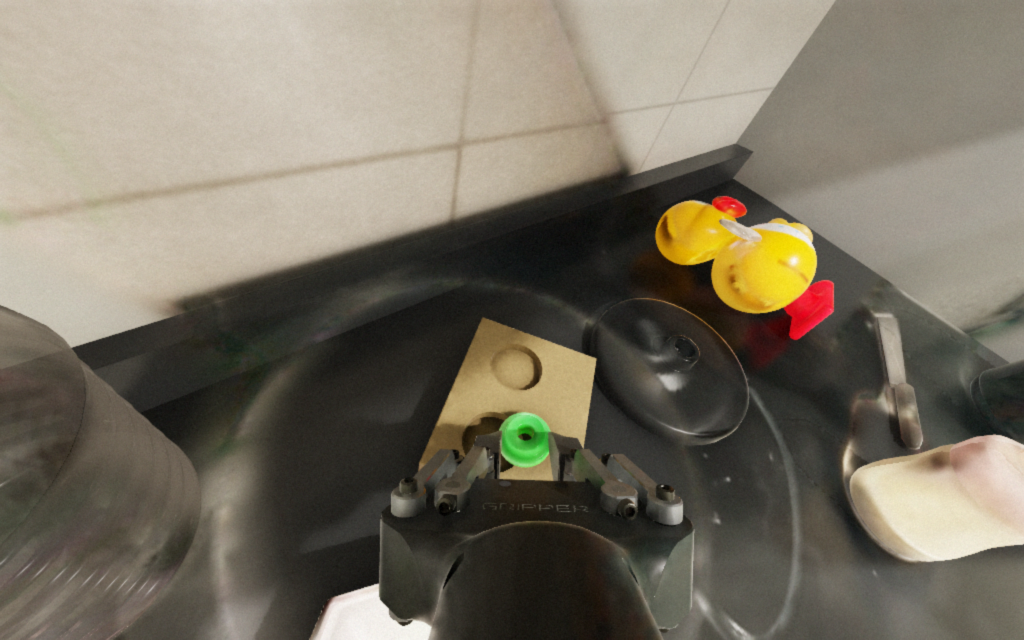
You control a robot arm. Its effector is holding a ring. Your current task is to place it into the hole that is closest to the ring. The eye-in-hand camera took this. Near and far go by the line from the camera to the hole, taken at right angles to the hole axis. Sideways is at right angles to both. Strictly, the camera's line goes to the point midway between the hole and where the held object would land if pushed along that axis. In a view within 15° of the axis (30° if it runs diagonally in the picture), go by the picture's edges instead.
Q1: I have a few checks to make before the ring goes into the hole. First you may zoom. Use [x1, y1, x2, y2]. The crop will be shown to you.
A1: [410, 370, 620, 580]
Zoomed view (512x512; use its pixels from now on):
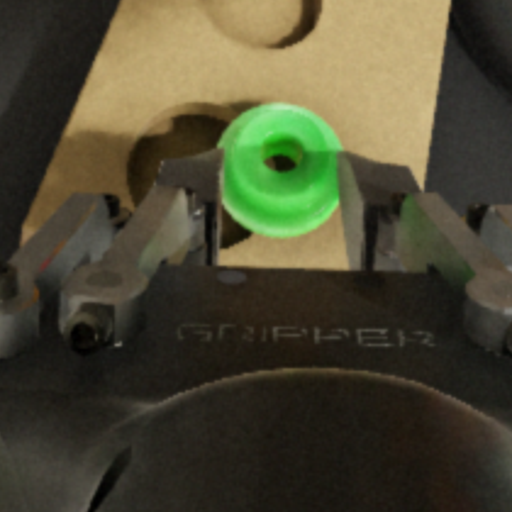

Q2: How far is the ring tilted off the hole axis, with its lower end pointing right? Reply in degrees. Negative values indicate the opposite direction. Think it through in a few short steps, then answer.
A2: Lower end at (279, 173)
10 mm back along its center line: (280, 156)
If it were straight, that would be at (289, 158)
The difference has a component of 8.5 px left
At about 4.16 px/mm, that's 8.5 / 4.16 = 2.0 mm
Its top leans asin(2.0 / 10) = 12° that way, so its lower end points right
Answer: 12

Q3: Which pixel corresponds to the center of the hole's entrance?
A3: (202, 172)

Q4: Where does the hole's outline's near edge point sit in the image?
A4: (161, 238)

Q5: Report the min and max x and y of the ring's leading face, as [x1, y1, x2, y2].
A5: [214, 113, 344, 238]

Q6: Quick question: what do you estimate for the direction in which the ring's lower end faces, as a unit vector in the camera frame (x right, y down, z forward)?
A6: [-0.01, 0.65, 0.76]

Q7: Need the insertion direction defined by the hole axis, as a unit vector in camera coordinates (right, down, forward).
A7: [-0.22, 0.61, 0.76]

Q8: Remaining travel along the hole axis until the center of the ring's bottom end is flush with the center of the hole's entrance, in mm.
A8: 5.4 mm

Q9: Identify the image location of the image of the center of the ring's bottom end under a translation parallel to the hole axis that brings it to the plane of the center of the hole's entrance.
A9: (273, 180)
